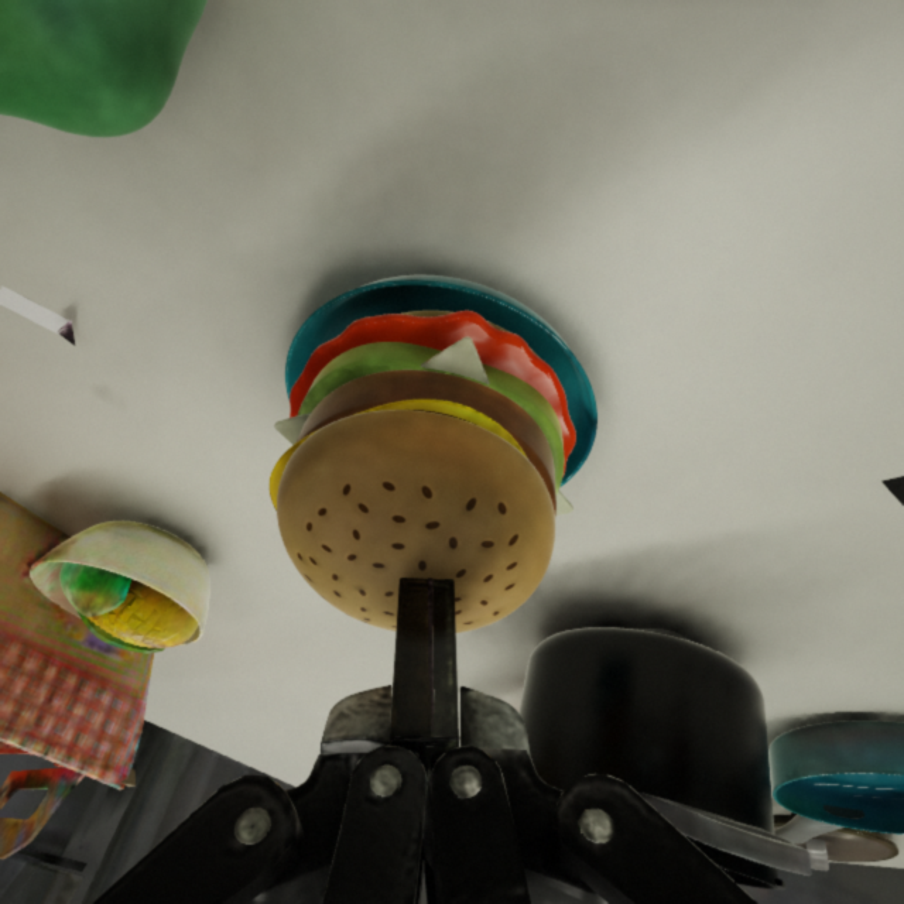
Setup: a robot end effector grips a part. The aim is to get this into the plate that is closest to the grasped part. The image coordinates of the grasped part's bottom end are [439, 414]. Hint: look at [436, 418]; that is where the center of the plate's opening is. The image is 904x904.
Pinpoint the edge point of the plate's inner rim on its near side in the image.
[472, 294]
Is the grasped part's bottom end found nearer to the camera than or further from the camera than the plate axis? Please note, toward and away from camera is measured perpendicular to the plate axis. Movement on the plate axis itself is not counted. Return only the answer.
Nearer
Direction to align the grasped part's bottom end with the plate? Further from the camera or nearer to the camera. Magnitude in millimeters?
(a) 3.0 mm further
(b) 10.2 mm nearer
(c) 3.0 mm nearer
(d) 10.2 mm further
d
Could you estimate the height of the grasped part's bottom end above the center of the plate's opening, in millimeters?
7.4 mm
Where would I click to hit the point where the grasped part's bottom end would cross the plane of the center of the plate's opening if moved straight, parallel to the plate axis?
[444, 397]
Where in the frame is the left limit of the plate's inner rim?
[287, 375]
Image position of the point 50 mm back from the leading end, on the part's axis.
[415, 543]
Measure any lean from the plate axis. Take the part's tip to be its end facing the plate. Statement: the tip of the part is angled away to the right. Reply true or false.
false
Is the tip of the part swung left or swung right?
It's swung left.
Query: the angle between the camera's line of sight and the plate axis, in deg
46.9 degrees
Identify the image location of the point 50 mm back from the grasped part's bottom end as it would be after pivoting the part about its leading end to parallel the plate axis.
[398, 559]
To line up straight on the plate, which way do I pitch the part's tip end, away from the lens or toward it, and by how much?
Toward the lens, 9.2°
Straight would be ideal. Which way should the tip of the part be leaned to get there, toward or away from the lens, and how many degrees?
Toward the lens, 9.2°
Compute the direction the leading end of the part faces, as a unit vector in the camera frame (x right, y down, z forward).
[0.10, -0.64, 0.76]
